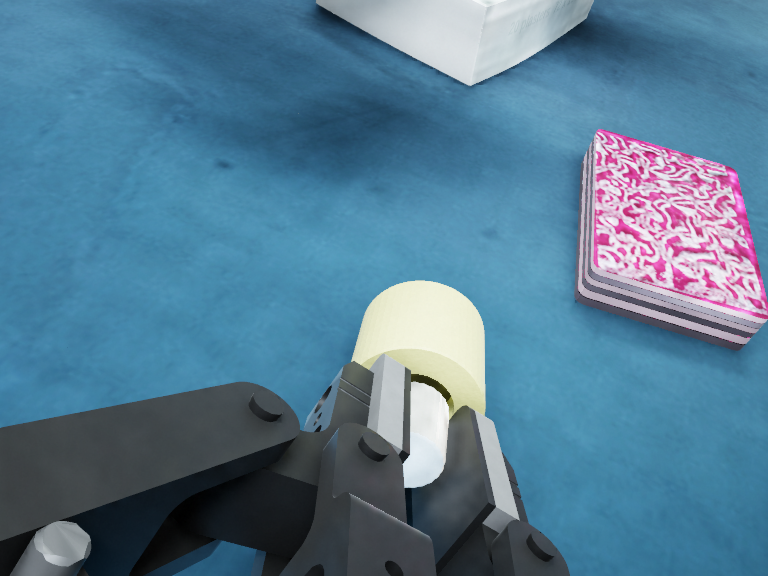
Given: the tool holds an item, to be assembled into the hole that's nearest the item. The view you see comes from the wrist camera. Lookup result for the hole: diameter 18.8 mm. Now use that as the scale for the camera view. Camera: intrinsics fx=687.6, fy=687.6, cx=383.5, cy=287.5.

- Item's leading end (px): (413, 409)
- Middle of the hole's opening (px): (413, 406)
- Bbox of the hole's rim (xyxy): [372, 373, 454, 438]
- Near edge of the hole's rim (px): (417, 373)
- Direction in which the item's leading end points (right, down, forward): [0.13, -0.48, 0.87]
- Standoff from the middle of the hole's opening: 4 mm
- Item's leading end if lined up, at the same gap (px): (411, 418)
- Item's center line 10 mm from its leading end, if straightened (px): (409, 439)
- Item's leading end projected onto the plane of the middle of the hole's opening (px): (415, 397)
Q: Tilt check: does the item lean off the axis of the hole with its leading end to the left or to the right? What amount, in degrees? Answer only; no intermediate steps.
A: 1° right
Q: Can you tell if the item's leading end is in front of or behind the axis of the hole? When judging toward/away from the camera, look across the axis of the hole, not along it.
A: In front
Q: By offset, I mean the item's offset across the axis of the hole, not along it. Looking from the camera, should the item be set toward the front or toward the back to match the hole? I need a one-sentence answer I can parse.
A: It should be set toward the back.
